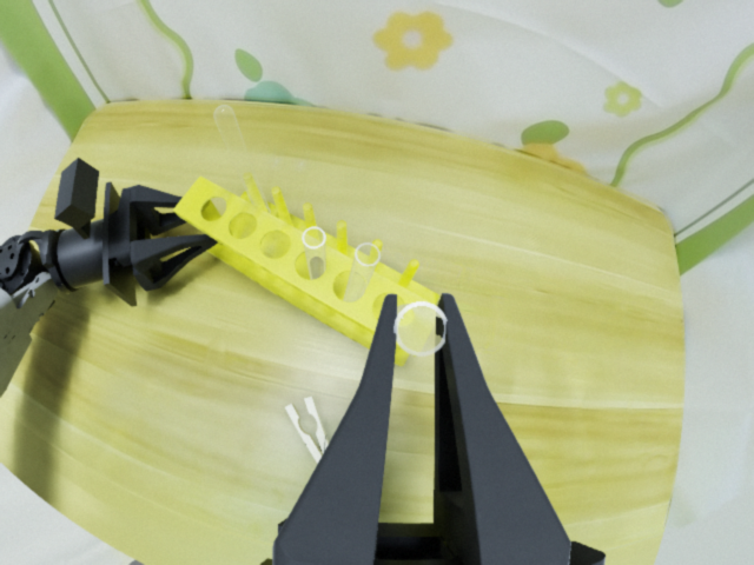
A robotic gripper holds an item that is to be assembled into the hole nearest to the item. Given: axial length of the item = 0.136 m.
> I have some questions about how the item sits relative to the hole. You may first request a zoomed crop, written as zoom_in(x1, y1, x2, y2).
zoom_in(330, 260, 450, 380)
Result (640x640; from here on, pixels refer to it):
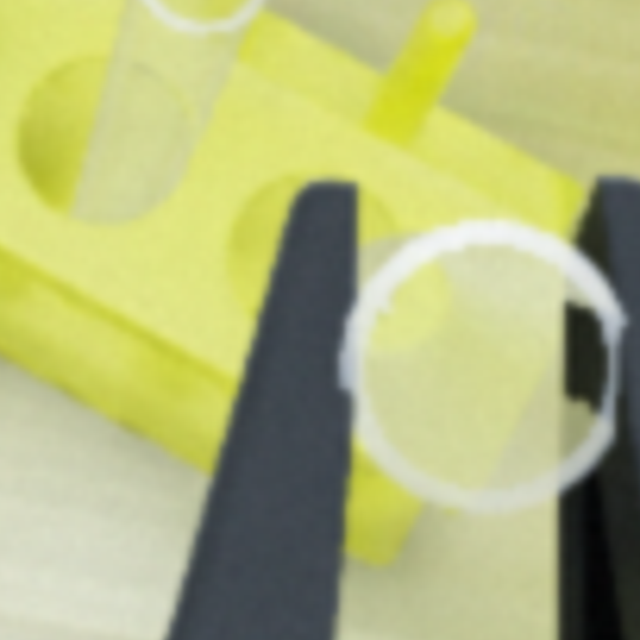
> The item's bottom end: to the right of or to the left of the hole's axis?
right
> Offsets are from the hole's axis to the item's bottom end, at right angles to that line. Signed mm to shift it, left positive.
8.1 mm
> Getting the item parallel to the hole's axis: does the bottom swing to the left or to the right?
left
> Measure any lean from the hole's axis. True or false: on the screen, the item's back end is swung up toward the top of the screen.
False
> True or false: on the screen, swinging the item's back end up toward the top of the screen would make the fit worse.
False
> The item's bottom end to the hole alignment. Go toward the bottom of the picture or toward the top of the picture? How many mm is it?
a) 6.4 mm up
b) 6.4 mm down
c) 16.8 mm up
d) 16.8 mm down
a
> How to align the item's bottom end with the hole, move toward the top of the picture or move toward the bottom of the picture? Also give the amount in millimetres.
up, 6.4 mm
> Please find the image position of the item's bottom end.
(390, 294)
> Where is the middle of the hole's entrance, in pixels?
(317, 258)
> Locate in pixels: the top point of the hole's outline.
(316, 173)
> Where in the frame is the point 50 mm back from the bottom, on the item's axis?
(408, 308)
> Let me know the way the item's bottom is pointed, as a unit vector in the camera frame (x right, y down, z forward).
[0.04, 0.07, 1.00]
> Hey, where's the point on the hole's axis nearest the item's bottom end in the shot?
(325, 244)
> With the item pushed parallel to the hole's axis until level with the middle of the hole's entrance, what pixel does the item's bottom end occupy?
(379, 307)
